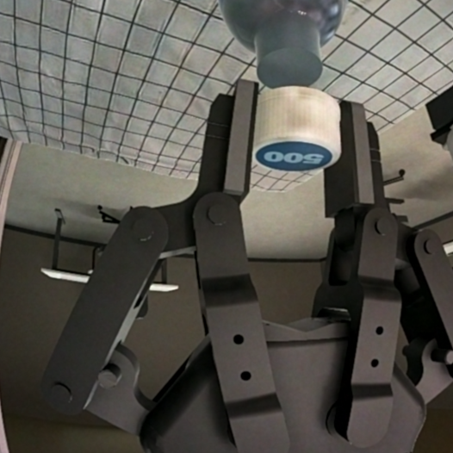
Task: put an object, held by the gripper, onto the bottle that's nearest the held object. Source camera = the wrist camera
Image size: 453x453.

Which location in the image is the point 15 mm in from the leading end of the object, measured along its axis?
(293, 152)
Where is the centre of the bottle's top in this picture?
(289, 71)
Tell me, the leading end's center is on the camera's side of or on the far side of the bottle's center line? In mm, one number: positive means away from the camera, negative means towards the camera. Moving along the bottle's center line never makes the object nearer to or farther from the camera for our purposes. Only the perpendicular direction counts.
0
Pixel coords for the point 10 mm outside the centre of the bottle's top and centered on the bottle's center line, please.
(291, 92)
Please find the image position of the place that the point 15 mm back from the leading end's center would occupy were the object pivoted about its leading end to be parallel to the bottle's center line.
(298, 150)
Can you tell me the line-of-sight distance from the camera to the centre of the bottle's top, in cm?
12.4 cm
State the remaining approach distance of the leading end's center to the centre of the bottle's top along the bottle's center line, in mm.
19 mm
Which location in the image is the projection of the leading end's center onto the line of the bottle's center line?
(293, 111)
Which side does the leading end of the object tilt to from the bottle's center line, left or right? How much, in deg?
Right, 5.3 degrees
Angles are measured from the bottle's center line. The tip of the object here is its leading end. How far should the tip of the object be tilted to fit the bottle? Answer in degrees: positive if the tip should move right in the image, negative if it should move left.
-5.3°
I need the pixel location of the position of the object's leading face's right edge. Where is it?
(339, 111)
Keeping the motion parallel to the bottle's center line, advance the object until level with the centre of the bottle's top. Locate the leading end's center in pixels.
(290, 71)
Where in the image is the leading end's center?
(294, 112)
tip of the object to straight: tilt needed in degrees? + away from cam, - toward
+3.2°
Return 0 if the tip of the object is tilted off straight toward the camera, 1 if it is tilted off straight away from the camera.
0
